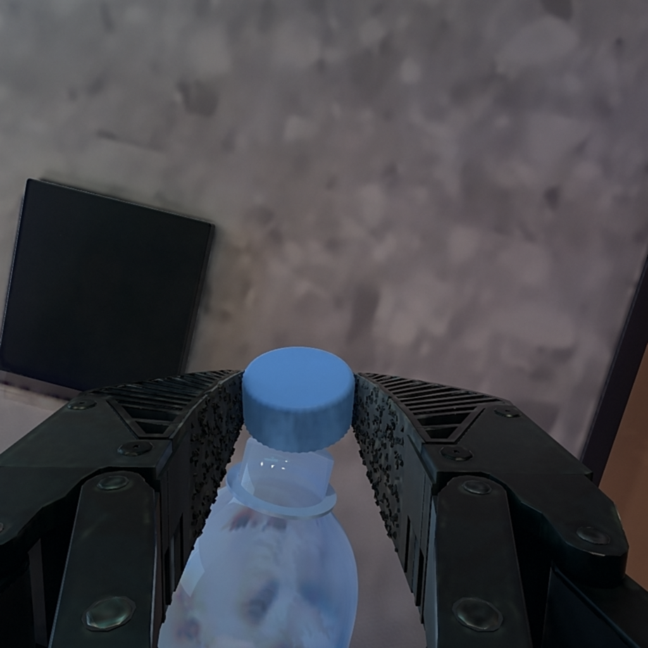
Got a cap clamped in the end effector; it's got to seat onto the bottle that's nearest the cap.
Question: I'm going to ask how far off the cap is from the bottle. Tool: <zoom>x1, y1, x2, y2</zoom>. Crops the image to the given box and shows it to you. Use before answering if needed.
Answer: <zoom>190, 320, 390, 520</zoom>
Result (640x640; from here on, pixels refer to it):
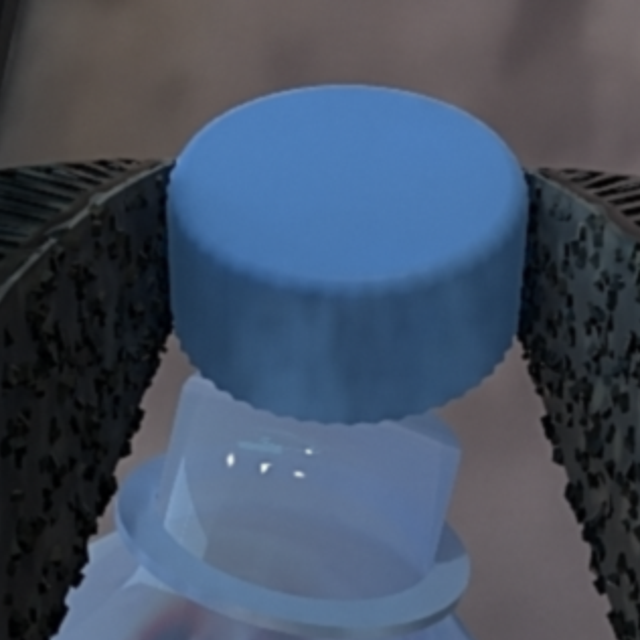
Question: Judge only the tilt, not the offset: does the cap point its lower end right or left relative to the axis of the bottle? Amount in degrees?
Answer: Right, 10°
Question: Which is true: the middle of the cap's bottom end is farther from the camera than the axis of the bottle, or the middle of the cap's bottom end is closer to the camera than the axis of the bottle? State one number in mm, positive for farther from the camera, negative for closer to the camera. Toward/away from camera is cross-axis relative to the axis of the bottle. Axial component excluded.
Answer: 0.5
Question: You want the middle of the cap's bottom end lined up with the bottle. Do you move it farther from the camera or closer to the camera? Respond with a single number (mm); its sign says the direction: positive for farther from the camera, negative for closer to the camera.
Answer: -0.5
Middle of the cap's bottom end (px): (346, 304)
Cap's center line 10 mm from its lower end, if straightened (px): (372, 196)
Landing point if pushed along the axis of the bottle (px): (319, 416)
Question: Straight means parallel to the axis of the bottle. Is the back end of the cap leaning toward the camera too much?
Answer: Yes
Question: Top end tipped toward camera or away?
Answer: toward
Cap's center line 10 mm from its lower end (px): (348, 211)
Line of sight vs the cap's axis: 51°
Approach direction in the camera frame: [-0.24, 0.96, 0.15]
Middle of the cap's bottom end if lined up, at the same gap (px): (349, 307)
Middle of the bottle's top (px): (322, 419)
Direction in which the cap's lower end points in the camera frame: [-0.04, 0.87, 0.48]
